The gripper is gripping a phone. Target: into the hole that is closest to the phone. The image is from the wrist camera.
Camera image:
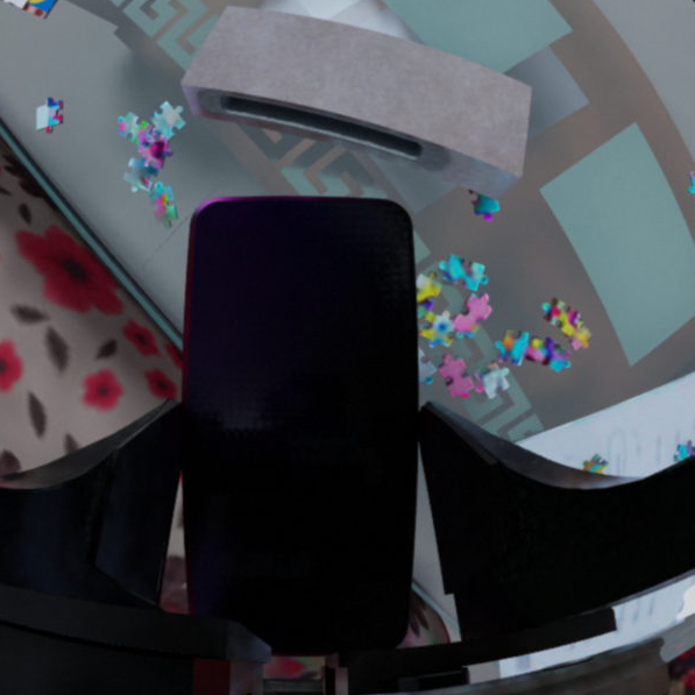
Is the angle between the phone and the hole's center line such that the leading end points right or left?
Left

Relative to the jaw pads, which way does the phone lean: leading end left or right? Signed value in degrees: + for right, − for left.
0

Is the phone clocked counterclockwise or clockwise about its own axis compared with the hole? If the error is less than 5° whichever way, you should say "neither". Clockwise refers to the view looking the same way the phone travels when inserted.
neither

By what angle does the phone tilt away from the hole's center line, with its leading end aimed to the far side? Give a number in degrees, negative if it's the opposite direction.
4

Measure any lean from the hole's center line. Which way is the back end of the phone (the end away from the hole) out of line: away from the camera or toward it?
Toward it

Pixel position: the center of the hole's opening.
(318, 123)

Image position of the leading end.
(302, 198)

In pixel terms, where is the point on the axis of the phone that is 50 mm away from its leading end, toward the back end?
(300, 329)

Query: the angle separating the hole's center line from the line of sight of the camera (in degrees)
56°

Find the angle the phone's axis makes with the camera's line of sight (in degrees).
63°

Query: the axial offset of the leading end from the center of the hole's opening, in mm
35.5 mm

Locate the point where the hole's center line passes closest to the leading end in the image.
(291, 195)

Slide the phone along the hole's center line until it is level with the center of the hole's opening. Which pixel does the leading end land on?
(328, 125)
